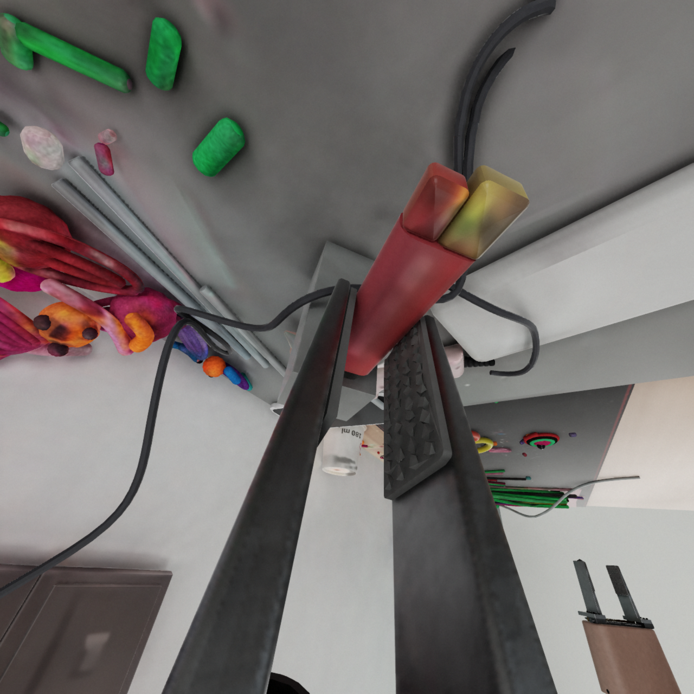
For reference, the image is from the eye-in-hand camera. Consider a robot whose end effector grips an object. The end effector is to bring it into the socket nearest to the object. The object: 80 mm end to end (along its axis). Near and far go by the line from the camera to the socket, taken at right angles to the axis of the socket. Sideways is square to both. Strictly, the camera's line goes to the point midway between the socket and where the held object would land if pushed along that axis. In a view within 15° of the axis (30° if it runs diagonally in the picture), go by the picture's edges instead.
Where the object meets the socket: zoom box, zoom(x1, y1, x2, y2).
zoom(260, 160, 510, 410)
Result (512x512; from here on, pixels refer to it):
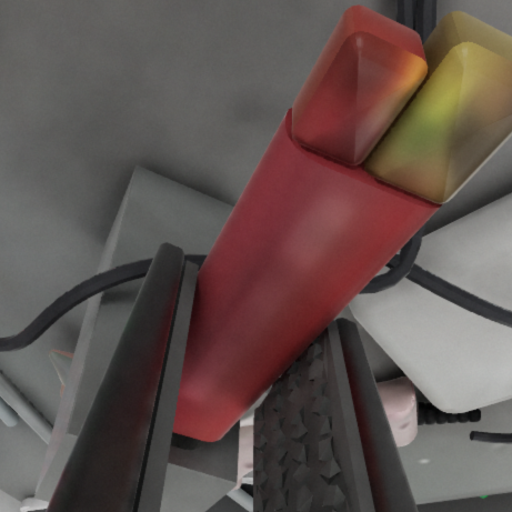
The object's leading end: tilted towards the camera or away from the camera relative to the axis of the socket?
Away
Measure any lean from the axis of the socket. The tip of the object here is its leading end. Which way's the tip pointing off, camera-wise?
Away from the camera.
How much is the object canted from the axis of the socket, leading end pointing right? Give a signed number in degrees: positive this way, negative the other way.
1
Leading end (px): (178, 412)
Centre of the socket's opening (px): (157, 413)
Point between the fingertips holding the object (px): (228, 345)
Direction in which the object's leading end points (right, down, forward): [-0.33, 0.49, 0.80]
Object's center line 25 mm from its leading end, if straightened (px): (233, 343)
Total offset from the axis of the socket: 3.4 mm
